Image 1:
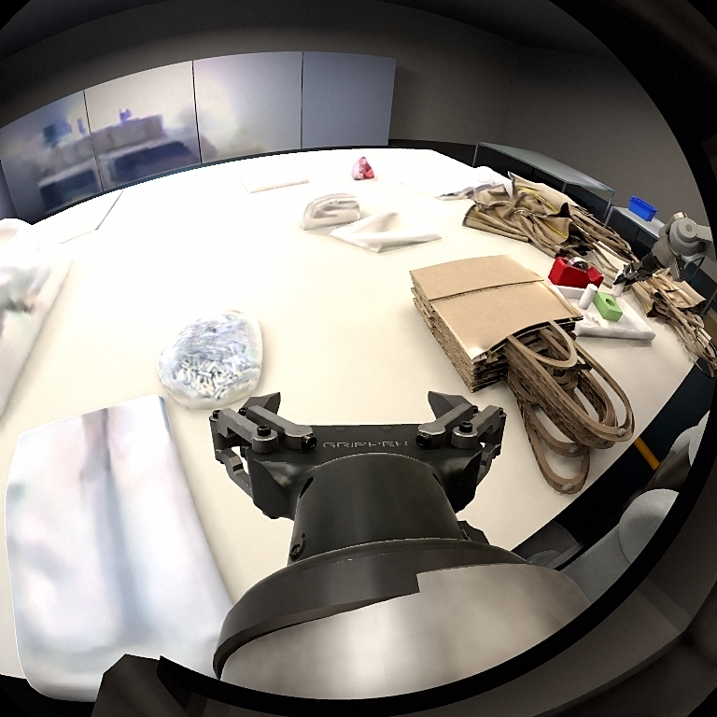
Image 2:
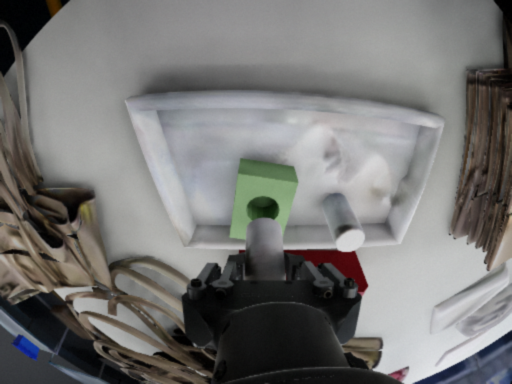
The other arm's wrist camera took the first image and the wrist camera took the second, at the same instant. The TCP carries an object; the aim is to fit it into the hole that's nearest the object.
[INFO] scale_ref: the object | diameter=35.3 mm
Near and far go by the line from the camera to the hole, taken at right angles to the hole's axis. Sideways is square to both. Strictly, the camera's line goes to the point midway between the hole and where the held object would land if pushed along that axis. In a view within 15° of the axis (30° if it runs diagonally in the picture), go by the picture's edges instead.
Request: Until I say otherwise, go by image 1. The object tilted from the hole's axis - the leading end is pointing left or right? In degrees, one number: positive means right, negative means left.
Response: 8

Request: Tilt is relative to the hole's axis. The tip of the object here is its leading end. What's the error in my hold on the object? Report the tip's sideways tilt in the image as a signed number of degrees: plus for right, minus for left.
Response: 8°

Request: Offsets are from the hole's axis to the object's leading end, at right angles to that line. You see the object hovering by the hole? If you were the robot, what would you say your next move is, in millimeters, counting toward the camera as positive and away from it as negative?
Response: -2 mm

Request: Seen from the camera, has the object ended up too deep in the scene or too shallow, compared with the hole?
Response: Too shallow

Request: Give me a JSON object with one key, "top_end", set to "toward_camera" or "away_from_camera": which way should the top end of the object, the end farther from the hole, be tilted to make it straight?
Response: {"top_end": "toward_camera"}
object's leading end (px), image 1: [615, 294]
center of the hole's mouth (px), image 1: [610, 302]
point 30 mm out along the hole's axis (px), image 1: [614, 295]
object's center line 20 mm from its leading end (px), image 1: [617, 288]
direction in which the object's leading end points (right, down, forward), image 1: [-0.04, 0.79, 0.61]
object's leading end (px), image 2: [263, 228]
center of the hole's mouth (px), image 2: [262, 210]
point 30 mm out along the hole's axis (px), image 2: [263, 227]
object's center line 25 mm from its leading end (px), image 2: [264, 247]
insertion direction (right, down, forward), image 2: [0.01, -0.52, 0.86]
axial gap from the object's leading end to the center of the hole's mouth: 35 mm
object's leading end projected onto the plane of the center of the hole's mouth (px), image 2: [263, 208]
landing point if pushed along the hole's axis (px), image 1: [610, 303]
